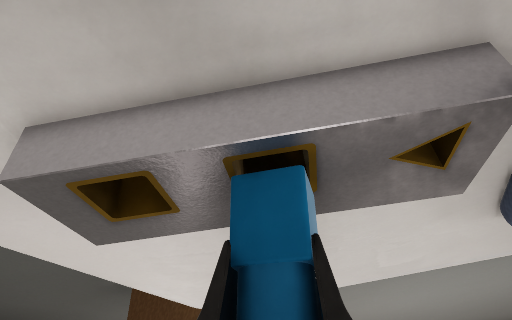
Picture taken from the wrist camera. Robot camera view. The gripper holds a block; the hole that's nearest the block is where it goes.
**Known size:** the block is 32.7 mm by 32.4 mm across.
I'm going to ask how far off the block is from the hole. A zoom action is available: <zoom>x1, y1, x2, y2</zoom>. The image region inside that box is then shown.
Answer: <zoom>150, 50, 420, 320</zoom>
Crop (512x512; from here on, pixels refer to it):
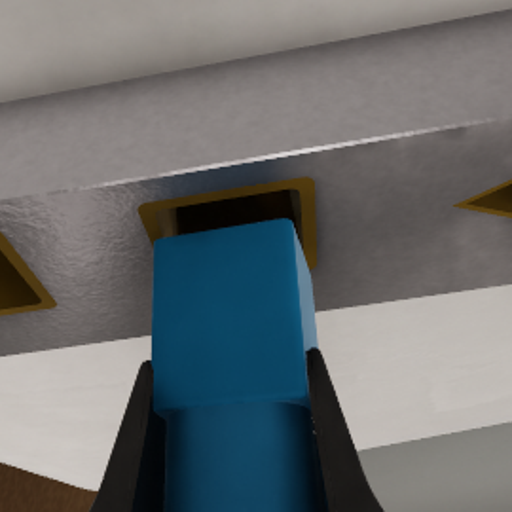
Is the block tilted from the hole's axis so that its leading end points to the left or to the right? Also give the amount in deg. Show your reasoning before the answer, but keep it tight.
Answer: Leading end at (236, 260)
50 mm back along its center line: (246, 481)
If it were straight, that would be at (263, 476)
The difference has a component of 18.0 px to the left
At about 5.06 px/mm, that's 18.0 / 5.06 = 3.6 mm
Its back end leans asin(3.6 / 50) = 4° that way, so its leading end points to the right
=> Right, 4°
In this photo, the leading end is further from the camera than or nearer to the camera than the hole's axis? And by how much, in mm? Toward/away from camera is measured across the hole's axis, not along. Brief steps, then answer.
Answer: Leading end at (236, 260), hole at (234, 239)
Gap along the axis ≈ 5.7 mm
Pushed straight in, it lands at (234, 240)
Its miss has a component of 1.1 px further from the camera
Scale that way ≈ 2.22 px/mm
Offset = 1.1 / 2.22 = 0.5 mm
=> Further, 0.5 mm
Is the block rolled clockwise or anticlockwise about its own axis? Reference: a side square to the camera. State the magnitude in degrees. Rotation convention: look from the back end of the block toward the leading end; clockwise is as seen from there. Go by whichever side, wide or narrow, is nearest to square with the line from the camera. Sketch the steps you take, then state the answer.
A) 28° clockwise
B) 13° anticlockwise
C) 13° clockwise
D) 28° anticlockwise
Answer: Across its leading end, its midline runs from (173, 269) to (302, 250)
Square to the camera, that would run from (170, 262) to (303, 257)
So it's rolled about 13° anticlockwise
=> B
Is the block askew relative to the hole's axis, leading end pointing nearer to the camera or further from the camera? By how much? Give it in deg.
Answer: Nearer, 4°
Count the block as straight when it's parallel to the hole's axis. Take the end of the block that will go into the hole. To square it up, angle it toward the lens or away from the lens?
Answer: Away from the lens
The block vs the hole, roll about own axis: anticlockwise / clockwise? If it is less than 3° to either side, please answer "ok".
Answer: Anticlockwise
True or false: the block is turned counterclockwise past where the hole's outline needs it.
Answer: True
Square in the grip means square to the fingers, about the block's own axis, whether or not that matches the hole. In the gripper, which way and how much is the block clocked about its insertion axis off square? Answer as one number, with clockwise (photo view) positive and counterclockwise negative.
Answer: -6°
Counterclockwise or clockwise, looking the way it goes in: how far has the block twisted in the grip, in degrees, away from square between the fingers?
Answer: counterclockwise, 6 degrees
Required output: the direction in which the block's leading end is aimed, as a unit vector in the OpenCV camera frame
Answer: [-0.01, -0.84, 0.54]
